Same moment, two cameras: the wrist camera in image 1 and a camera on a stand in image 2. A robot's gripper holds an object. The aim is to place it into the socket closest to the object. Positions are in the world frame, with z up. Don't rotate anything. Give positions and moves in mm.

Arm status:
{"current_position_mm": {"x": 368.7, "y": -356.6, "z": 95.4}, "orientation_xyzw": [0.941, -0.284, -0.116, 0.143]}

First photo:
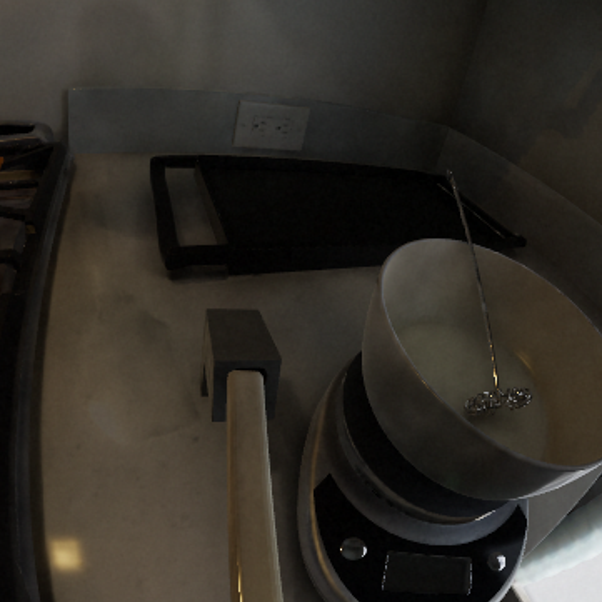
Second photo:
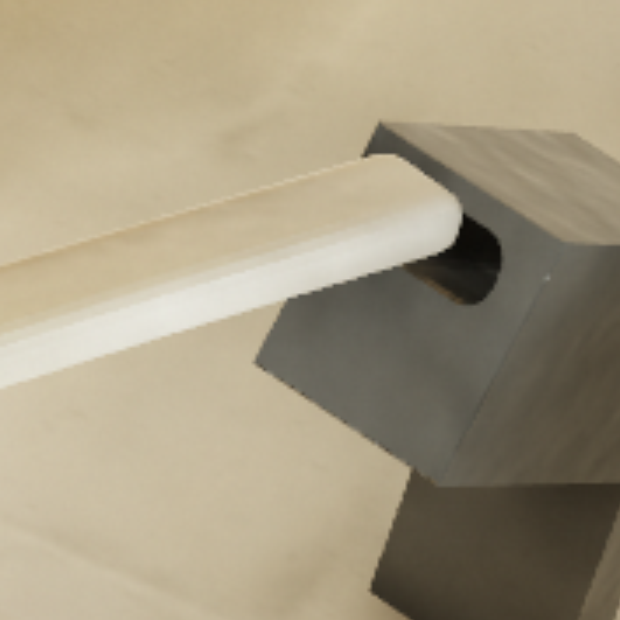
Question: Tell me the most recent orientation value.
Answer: [0.941, -0.284, -0.116, 0.143]
